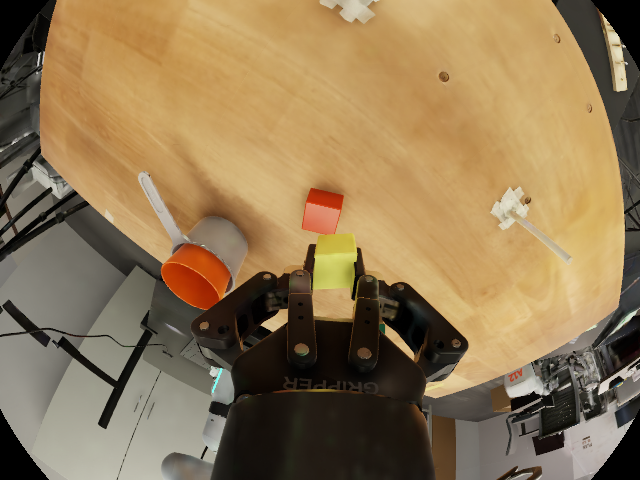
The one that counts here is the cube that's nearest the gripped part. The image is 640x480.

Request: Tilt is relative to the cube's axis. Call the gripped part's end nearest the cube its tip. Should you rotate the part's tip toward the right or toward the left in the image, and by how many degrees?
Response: Toward the right, 3°
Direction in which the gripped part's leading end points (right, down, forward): [0.06, -0.40, 0.91]
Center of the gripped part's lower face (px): [334, 249]
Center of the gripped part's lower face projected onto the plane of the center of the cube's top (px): [338, 222]
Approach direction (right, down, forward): [0.16, -0.62, 0.77]

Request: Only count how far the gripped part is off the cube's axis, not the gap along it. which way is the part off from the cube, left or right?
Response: right

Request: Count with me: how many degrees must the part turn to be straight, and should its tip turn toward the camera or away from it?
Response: 16 degrees, toward the camera.
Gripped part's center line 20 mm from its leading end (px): [333, 262]
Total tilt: 16°
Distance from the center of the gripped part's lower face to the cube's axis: 17 mm
